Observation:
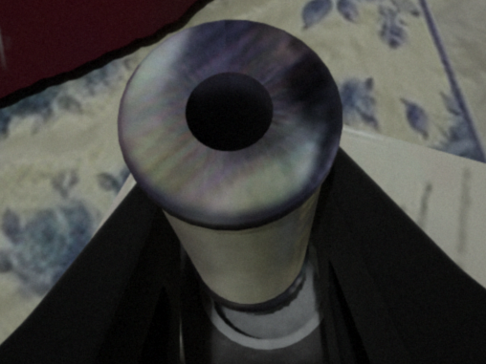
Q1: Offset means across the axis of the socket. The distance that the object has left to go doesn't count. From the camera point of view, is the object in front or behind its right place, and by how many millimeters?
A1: Behind, 3 mm
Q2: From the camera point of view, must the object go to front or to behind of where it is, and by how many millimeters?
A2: To front, 3 mm
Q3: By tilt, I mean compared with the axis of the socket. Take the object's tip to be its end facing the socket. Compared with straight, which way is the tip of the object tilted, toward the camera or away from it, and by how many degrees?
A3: Away from the camera, 6°
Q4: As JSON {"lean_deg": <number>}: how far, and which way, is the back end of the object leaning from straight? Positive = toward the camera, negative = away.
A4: {"lean_deg": 6}
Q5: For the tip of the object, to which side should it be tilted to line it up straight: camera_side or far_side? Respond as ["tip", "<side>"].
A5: ["tip", "camera_side"]
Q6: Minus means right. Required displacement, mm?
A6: -2 mm
